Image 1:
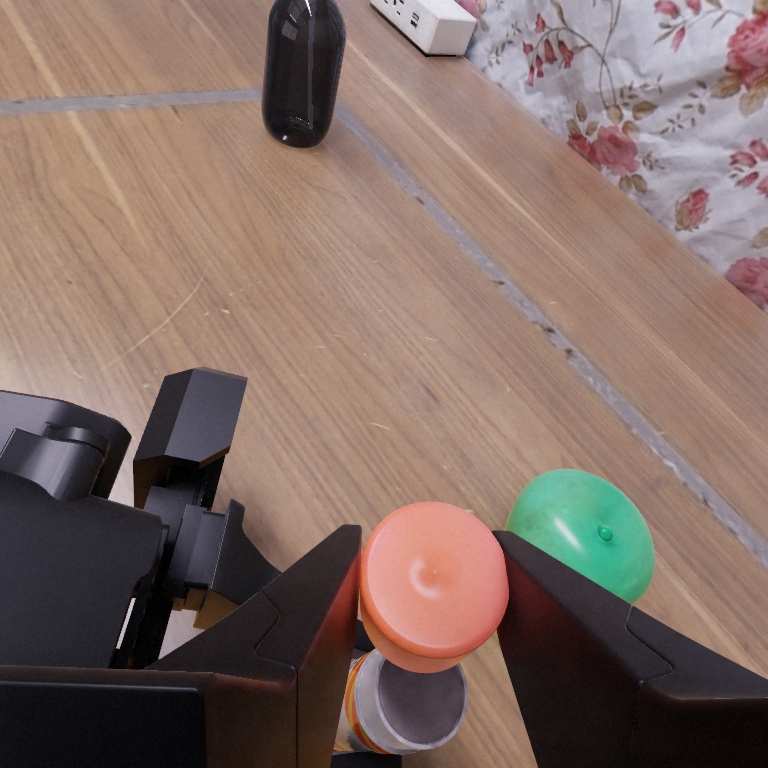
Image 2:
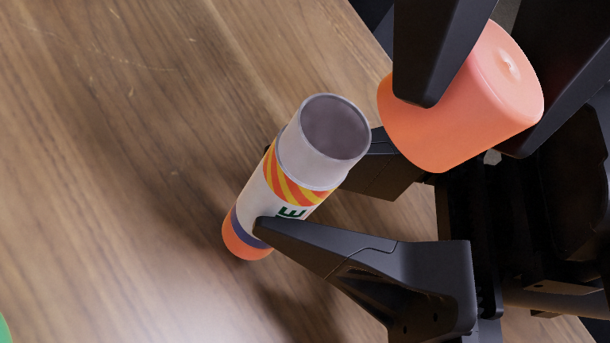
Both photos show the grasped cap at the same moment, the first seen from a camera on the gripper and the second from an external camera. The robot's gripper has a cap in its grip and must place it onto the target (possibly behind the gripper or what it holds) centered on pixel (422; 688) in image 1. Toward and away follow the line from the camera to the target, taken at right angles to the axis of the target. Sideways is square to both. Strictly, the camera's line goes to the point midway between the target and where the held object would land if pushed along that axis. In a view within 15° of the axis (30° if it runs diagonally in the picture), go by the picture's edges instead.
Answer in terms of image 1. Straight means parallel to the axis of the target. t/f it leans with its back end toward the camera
true
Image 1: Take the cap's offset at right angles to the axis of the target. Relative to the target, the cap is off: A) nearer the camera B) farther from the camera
A
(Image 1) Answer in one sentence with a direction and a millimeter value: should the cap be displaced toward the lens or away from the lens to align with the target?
It should be displaced 3.0 mm away from the lens.
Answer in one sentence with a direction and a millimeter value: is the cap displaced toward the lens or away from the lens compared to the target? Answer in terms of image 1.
It is displaced 3.0 mm toward the lens.
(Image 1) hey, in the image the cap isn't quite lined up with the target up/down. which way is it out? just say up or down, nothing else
up
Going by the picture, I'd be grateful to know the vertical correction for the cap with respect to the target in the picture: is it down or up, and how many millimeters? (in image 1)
Down, 16.5 mm
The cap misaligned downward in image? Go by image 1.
No
